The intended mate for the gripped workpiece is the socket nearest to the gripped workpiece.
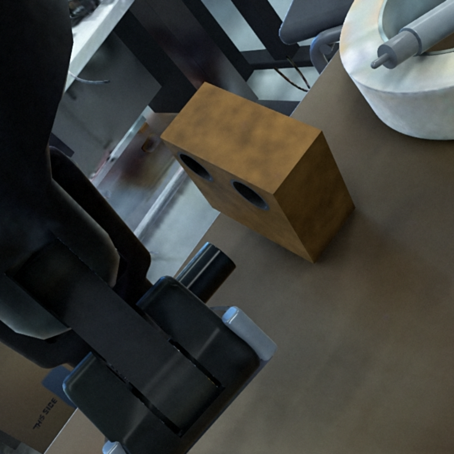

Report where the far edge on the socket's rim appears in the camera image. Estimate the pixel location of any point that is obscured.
(246, 199)
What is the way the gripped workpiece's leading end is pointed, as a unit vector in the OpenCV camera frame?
[0.64, -0.75, 0.18]
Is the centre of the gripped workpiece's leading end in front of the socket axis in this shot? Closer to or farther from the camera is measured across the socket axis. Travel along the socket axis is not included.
yes
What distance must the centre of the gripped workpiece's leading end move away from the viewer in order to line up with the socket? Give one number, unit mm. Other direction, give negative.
6.2
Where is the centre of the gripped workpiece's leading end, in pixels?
(221, 254)
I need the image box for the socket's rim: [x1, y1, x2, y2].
[232, 181, 266, 208]
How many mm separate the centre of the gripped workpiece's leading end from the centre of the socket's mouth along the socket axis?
22.0 mm
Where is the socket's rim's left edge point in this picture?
(233, 182)
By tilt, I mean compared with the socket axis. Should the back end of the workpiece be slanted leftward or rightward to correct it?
It should be slanted rightward.
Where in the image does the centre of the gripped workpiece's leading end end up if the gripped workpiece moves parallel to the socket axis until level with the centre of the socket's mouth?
(263, 199)
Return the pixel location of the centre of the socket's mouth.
(249, 195)
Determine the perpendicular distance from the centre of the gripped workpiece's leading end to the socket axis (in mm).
7.6 mm
